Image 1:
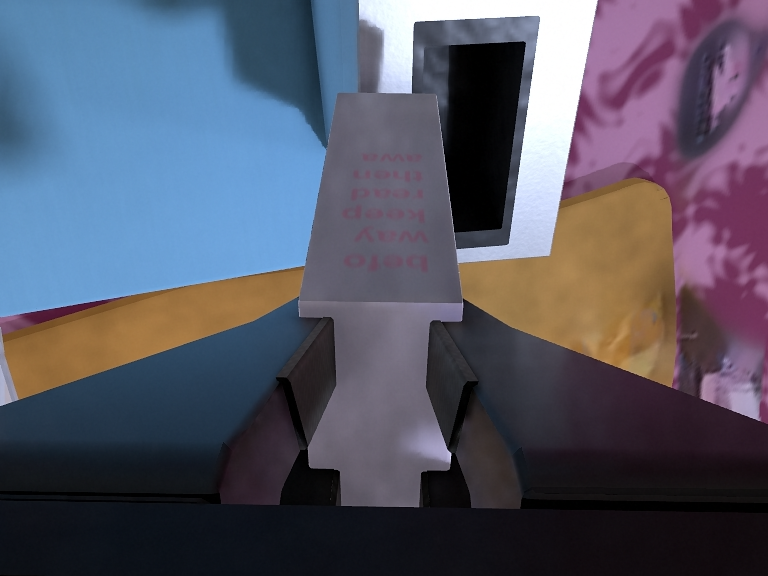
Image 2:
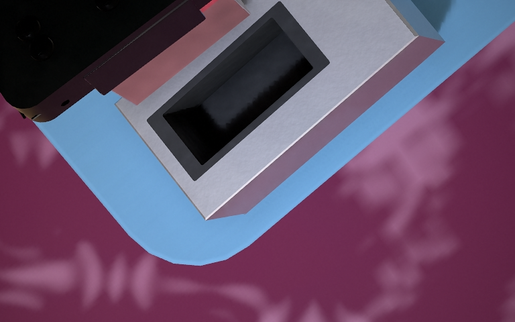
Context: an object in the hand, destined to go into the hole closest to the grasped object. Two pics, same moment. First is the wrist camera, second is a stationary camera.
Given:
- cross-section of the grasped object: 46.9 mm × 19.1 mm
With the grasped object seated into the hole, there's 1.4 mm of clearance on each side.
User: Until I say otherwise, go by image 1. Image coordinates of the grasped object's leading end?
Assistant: (385, 201)

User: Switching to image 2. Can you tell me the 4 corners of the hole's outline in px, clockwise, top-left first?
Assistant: (161, 115), (272, 16), (313, 68), (201, 166)

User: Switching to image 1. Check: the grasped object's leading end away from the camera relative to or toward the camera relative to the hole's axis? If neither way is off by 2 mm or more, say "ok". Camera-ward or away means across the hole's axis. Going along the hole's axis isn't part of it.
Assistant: Toward

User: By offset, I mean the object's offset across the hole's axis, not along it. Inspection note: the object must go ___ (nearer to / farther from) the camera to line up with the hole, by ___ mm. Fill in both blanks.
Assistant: Farther from, 6.7 mm

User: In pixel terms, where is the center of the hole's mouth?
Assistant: (466, 146)

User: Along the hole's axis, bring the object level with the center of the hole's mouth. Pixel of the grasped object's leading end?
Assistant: (374, 151)

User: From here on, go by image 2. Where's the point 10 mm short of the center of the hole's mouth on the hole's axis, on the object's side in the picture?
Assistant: (227, 91)

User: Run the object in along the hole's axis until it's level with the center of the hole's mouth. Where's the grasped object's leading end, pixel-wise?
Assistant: (197, 40)

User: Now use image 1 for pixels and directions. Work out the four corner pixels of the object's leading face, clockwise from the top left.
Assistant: (336, 91), (436, 92), (426, 295), (342, 294)

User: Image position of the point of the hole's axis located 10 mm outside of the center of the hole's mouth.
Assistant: (476, 170)

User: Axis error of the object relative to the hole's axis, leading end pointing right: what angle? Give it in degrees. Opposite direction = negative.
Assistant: 5.3

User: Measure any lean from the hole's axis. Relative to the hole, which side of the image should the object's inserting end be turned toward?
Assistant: Left

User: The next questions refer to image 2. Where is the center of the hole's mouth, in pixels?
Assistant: (236, 91)

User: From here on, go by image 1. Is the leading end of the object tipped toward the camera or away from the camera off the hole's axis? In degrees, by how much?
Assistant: Away, 9.9°

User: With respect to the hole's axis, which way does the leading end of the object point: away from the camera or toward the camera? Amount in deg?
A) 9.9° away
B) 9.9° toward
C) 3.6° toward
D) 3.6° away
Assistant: A

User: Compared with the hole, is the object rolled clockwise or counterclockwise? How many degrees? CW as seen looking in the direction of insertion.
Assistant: Clockwise, 0.9°

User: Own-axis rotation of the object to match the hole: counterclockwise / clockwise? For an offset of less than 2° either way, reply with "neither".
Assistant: neither

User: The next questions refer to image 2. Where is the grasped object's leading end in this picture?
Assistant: (177, 38)
